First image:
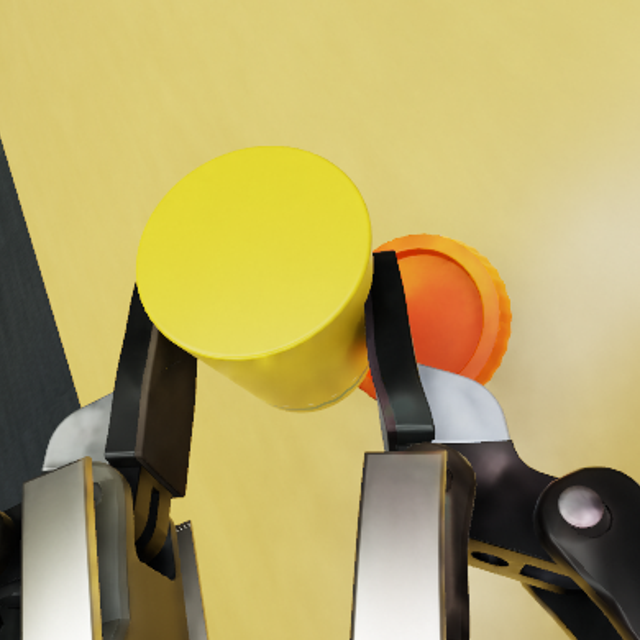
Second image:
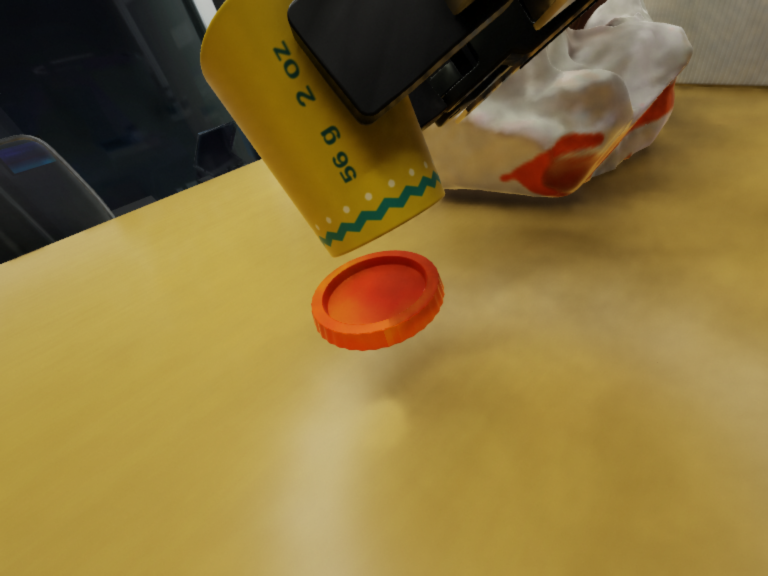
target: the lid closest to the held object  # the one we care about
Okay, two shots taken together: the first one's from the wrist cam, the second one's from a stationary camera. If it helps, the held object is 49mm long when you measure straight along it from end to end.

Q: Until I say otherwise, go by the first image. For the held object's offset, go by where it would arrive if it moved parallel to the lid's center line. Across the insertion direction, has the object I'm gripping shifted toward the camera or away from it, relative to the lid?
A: It has shifted away from the camera.
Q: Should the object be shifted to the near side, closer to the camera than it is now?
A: Yes
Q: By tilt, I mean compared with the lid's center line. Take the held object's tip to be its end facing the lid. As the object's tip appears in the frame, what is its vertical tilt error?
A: Tip tilted down
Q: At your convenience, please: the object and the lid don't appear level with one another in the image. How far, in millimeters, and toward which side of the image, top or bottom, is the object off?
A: Toward the bottom, 13.8 mm
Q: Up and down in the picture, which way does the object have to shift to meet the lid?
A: Up
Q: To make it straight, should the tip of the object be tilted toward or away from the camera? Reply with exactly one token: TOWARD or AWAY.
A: TOWARD
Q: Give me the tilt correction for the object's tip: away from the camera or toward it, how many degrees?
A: Toward the camera, 16.5°
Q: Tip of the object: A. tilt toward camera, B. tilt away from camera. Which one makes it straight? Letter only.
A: A
